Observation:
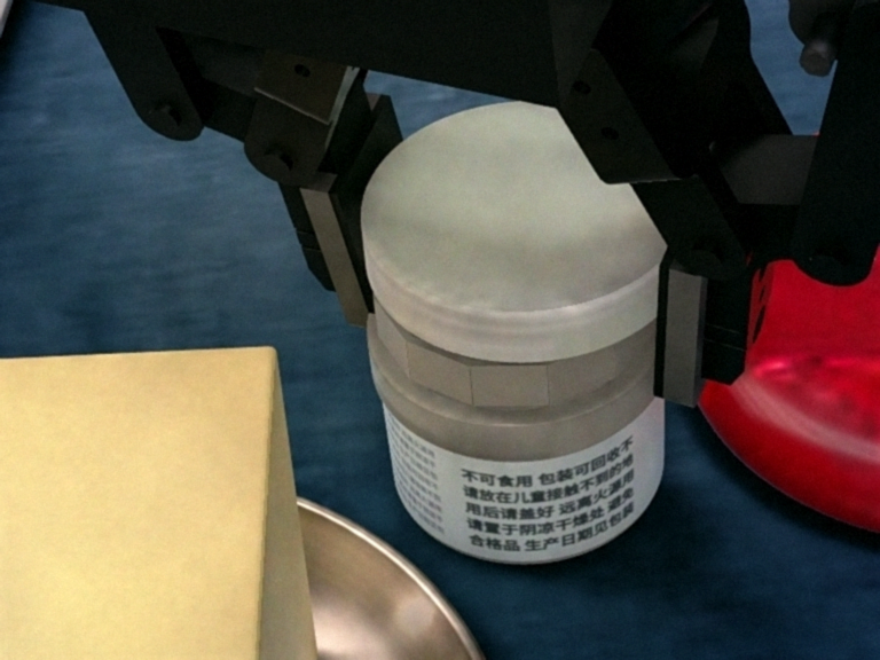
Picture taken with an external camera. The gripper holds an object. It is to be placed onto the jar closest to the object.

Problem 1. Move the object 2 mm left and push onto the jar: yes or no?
Yes. It's already straight, so go ahead.
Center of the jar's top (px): [514, 268]
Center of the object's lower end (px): [527, 251]
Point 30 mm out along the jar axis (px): [503, 124]
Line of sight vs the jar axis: 48°
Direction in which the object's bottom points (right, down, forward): [0.06, 0.73, 0.68]
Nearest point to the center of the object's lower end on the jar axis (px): [513, 255]
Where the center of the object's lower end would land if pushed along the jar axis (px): [528, 265]
